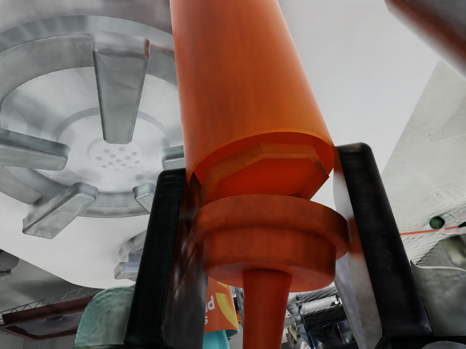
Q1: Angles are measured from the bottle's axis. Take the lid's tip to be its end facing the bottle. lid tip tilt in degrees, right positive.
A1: 16
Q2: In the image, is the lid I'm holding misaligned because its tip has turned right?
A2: Yes
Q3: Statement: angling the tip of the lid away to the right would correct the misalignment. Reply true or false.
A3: false
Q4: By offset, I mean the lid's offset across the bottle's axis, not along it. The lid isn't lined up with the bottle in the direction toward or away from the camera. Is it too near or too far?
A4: Too far
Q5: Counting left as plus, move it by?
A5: -1.5 mm
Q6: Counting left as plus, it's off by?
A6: 1.5 mm
